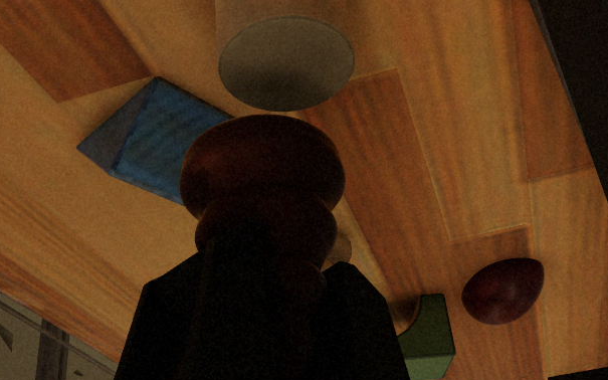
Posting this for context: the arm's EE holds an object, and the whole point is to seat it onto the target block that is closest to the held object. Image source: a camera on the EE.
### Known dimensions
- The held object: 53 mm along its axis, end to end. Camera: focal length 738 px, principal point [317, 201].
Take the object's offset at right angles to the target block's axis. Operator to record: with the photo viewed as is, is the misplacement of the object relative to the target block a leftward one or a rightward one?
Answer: Leftward
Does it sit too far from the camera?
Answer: Yes.
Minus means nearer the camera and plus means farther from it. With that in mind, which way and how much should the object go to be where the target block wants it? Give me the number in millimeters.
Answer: -10.4 mm
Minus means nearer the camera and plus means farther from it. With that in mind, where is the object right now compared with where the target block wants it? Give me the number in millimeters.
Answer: +10.4 mm
